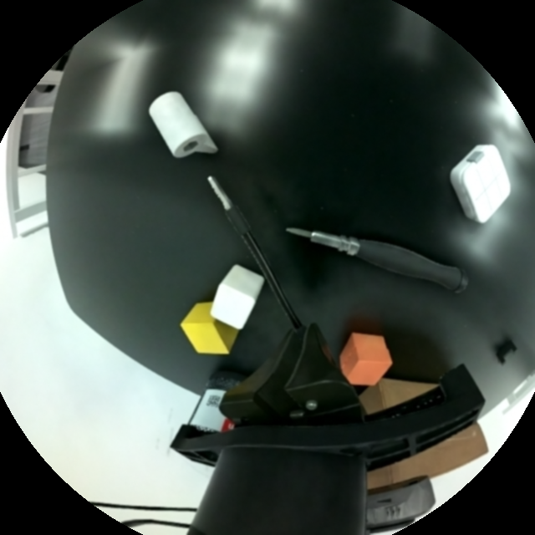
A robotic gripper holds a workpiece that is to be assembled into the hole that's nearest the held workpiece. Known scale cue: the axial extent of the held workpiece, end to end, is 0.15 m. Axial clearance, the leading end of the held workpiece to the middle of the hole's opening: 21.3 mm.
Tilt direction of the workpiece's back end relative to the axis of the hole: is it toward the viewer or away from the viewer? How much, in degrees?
Away, 0.1°
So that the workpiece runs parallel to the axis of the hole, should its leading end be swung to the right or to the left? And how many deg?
Right, 0.1°
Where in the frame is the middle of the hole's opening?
(191,146)
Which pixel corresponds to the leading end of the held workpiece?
(210,177)
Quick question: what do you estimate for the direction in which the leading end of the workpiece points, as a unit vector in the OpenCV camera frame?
[-0.50, -0.81, -0.30]
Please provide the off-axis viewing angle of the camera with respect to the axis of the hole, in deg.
66.7°
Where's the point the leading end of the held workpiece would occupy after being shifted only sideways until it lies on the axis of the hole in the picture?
(209,176)
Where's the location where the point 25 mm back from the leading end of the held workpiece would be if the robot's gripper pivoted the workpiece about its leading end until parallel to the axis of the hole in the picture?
(234,216)
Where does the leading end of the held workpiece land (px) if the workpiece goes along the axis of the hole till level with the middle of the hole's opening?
(191,146)
